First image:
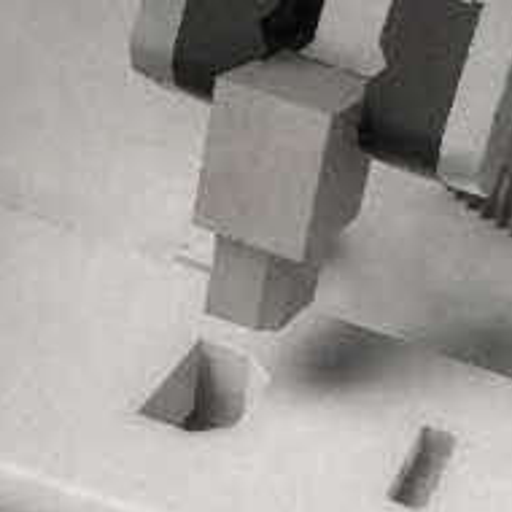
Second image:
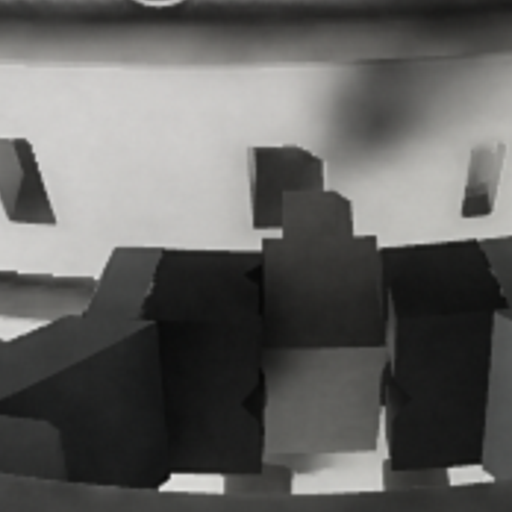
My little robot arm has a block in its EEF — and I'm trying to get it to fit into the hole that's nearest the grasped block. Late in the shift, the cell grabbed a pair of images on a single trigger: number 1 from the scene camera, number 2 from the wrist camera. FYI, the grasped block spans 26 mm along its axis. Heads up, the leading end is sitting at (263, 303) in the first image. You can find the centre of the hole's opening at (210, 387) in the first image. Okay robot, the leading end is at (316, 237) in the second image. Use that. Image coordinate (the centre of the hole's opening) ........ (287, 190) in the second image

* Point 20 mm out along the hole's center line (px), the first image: (230, 236)
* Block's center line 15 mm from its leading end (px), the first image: (288, 178)
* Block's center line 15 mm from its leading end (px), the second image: (319, 328)
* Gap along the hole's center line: 10.9 mm
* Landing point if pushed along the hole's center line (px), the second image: (314, 171)
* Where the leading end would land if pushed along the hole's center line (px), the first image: (251, 381)
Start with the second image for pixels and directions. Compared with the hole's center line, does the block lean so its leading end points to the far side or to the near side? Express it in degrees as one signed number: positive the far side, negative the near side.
9
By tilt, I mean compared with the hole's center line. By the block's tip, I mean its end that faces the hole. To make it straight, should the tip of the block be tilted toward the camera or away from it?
The tip should be tilted 9° toward the camera.
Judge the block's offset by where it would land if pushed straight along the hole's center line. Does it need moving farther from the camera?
Yes.
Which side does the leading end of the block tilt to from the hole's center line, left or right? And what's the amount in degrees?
0 degrees
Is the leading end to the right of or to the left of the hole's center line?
Right
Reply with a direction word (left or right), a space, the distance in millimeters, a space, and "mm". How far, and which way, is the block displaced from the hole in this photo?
right 3.6 mm
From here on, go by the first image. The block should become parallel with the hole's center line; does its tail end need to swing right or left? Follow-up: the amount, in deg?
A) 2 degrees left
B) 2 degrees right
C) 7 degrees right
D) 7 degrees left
A
